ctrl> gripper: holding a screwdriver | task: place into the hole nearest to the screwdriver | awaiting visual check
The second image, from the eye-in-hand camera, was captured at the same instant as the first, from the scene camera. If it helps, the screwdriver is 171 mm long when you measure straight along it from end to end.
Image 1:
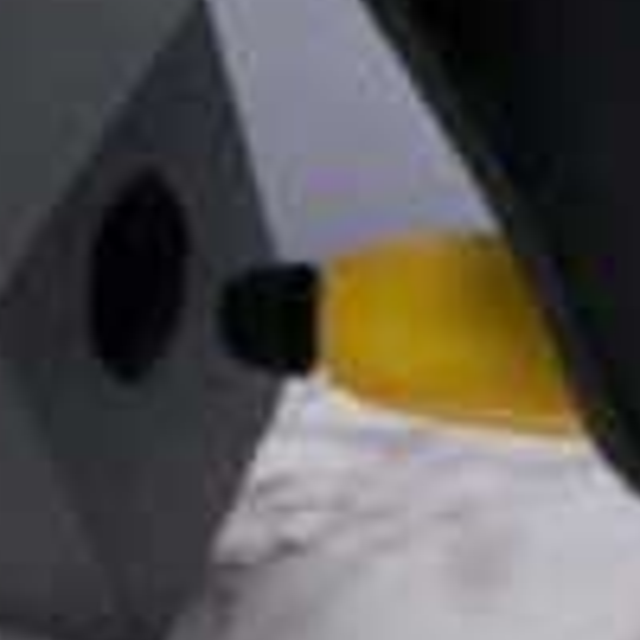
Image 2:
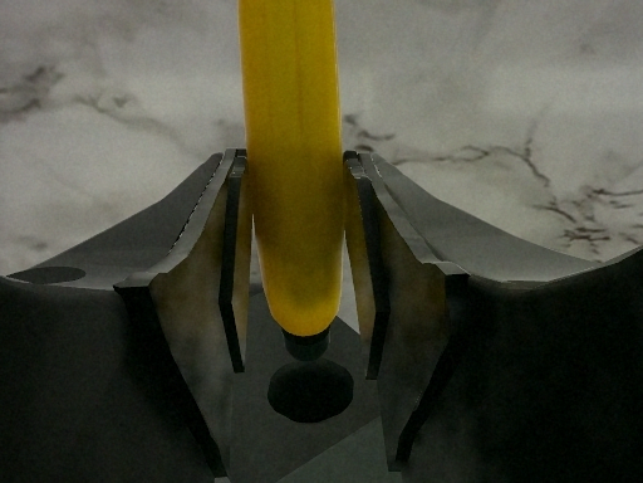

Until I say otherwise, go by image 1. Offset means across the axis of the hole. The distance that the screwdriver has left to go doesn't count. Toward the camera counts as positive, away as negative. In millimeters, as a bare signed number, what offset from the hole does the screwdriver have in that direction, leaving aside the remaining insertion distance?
-1
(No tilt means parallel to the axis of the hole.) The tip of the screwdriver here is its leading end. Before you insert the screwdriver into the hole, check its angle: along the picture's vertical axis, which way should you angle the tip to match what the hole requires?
Up
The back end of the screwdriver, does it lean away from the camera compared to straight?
No
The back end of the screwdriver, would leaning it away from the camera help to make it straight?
Yes
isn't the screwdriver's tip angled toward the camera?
no
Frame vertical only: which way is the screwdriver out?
Toward the bottom
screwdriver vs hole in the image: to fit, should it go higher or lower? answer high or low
high
